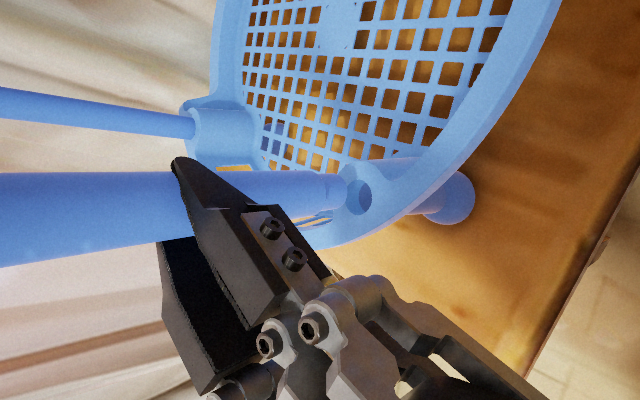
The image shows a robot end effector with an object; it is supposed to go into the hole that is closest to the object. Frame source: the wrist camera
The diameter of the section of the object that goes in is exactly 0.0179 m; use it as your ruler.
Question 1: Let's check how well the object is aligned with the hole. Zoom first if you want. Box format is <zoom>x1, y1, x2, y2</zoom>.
<zoom>240, 90, 440, 290</zoom>
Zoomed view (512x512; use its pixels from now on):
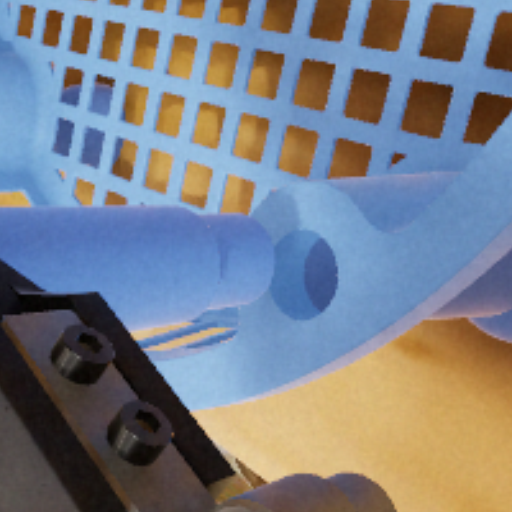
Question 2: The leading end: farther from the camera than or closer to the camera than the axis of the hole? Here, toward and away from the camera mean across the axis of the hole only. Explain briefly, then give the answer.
Leading end at (239, 258), hole at (301, 274)
Gap along the axis ≈ 16.4 mm
Pushed straight in, it lands at (294, 259)
Its miss has a component of 7.4 px farther from the camera
Scale that way ≈ 3.71 px/mm
Offset = 7.4 / 3.71 = 2.0 mm
Answer: Farther
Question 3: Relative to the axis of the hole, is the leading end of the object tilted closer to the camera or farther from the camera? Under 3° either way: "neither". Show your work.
If it were straight, the object would be seen about 43° from end-on
It's seen about 36° from end-on
Its tail end leans 43 - 36 = 7° closer to the camera, so its leading end points farther from the camera
Answer: Farther
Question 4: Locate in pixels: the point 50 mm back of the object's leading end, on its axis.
(47, 275)
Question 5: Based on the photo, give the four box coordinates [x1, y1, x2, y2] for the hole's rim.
[267, 229, 337, 319]
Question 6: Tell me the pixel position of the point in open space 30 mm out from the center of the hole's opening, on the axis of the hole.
(196, 275)
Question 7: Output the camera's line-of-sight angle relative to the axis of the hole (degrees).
40°
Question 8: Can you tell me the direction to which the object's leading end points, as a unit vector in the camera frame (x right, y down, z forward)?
[0.62, -0.07, 0.78]
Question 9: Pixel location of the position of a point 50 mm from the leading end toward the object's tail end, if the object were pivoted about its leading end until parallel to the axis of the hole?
(21, 255)
